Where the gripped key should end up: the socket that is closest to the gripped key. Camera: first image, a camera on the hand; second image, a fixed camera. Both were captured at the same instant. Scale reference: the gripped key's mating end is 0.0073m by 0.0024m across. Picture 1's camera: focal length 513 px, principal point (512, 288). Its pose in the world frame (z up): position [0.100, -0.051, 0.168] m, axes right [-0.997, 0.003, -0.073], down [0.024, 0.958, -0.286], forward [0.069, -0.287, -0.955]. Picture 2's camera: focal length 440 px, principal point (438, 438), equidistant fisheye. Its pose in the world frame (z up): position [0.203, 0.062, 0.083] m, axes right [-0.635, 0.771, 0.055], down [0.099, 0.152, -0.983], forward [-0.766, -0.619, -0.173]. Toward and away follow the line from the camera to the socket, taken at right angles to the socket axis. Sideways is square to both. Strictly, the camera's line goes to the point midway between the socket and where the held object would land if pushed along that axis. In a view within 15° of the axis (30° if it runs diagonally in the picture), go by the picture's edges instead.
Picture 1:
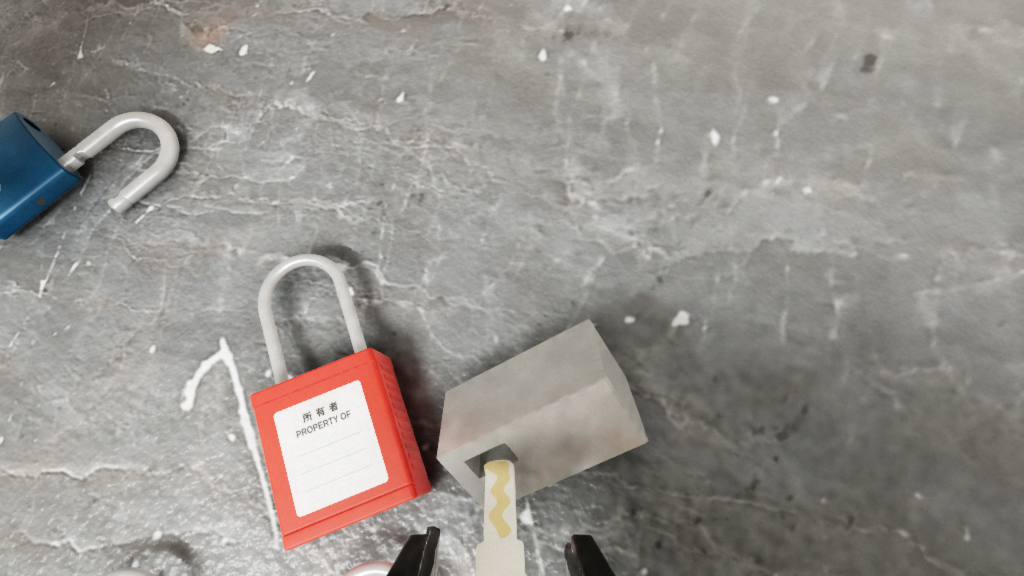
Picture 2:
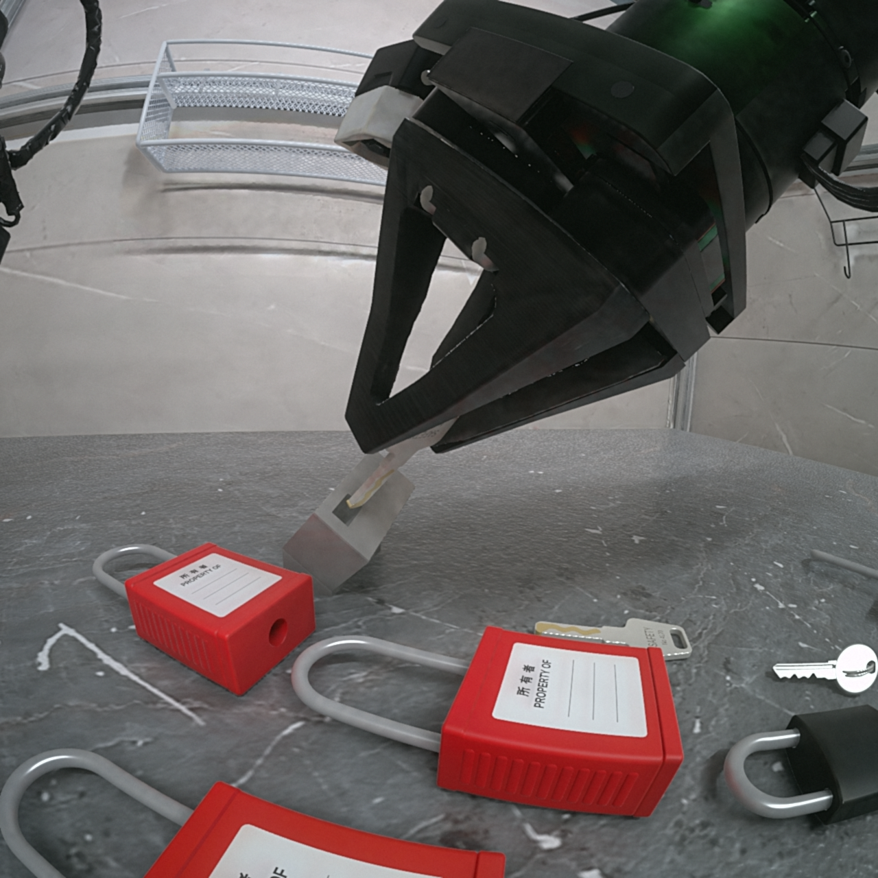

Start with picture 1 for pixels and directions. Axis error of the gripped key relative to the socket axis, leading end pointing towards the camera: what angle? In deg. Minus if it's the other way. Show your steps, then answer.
If it were straight, the gripped key would be seen about 47° from end-on
It's seen about 45° from end-on
Its back end leans 47 - 45 = 2° nearer to the camera, so its leading end points further from the camera
Final answer: -2
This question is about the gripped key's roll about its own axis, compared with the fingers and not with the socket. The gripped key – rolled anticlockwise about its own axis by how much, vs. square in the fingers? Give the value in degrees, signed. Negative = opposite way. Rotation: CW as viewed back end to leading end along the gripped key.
+5
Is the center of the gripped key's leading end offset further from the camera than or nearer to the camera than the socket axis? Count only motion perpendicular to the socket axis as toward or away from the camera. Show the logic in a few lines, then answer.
Picture 1: leading end at (499, 462), socket at (491, 460)
Picture 2: leading end at (353, 505), socket at (347, 509)
Let g be the gap along the axis, d the offset away from picture 1's camera, and s the offset to the right in picture 1
s ≈ 1.8 mm
In picture 1 it looks 0.5 mm out along the axis: 0.72 g + 0.69 d - 0.01 s = 0.5
In picture 2 it looks 2.3 mm out along the axis: 0.71 g - 0.33 d + 0.62 s = 2.3
Solving: g = 1.4 mm, d = -0.7 mm
Final answer: Nearer
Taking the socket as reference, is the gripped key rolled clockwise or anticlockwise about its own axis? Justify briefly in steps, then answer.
Across its leading end, its midline runs from (484, 464) to (513, 461)
Matched to the socket, that would run from (487, 468) to (511, 457)
So it's rolled about 27° clockwise
Final answer: Clockwise
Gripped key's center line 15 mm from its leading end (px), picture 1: (499, 514)
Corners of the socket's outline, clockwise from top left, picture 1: (463, 461), (504, 442), (519, 460), (479, 478)
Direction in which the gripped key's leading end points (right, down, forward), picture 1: [-0.02, -0.44, 0.90]
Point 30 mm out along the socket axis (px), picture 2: (399, 457)
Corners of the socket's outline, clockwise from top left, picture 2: (347, 492), (363, 506), (347, 526), (331, 512)
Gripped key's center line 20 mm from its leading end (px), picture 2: (385, 470)
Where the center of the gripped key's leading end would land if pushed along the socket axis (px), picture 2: (351, 507)
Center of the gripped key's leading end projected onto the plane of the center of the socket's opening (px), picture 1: (499, 458)
